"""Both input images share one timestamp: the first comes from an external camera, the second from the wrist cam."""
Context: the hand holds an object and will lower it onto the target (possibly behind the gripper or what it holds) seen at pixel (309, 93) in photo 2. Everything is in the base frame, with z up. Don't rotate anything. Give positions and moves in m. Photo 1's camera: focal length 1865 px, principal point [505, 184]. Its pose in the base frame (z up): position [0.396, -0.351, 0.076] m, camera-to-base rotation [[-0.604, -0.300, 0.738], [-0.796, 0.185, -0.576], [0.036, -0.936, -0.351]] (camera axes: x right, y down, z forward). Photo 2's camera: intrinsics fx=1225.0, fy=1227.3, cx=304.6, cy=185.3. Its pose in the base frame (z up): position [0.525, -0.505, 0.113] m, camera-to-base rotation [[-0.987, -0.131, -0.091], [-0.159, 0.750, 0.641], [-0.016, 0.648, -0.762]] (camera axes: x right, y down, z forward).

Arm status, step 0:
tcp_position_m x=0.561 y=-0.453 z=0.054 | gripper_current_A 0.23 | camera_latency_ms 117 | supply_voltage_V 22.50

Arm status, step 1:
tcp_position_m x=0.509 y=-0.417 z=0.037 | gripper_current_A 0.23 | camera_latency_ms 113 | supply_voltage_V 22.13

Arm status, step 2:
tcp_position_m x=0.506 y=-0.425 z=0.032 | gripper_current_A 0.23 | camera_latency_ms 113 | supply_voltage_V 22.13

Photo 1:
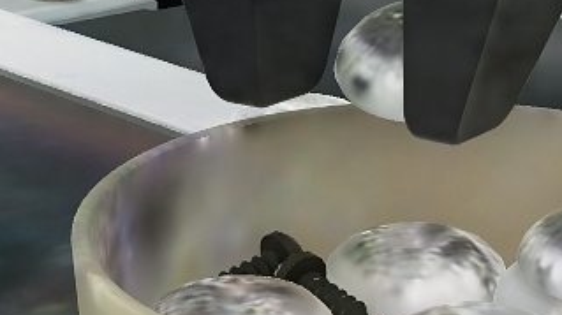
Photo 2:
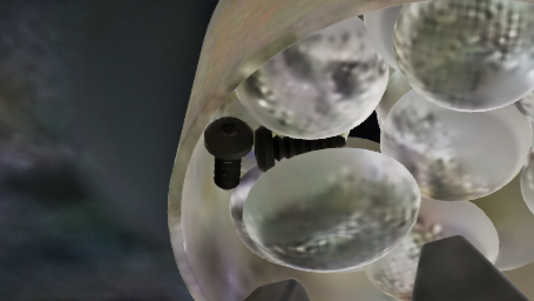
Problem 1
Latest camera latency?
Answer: 113 ms
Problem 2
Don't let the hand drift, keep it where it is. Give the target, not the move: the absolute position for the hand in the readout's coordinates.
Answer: x=0.506 y=-0.425 z=0.032
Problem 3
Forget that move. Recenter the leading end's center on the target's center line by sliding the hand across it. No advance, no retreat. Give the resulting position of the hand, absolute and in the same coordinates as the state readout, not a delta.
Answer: x=0.508 y=-0.425 z=0.032
